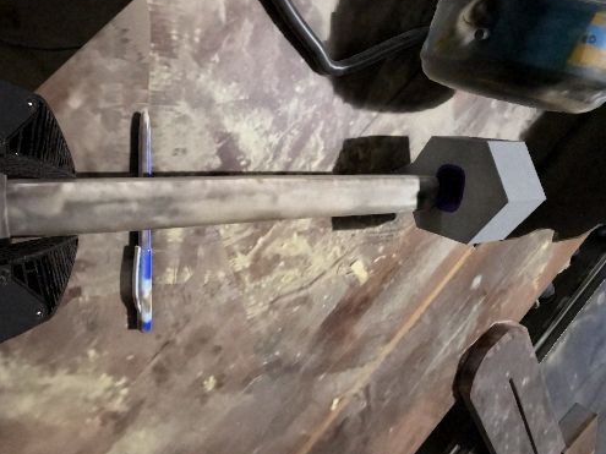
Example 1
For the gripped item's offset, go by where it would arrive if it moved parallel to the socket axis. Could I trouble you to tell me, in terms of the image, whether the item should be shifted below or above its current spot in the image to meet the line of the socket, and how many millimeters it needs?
Above, 2.3 mm
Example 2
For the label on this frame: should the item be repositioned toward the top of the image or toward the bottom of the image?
Top
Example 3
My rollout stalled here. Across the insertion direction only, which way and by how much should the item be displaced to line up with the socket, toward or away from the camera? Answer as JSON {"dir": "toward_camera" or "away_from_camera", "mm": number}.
{"dir": "toward_camera", "mm": 13.0}
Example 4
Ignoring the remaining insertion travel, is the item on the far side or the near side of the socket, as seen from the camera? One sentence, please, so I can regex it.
It is on the far side.
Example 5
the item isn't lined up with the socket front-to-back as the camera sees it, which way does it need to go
forward, toward the camera
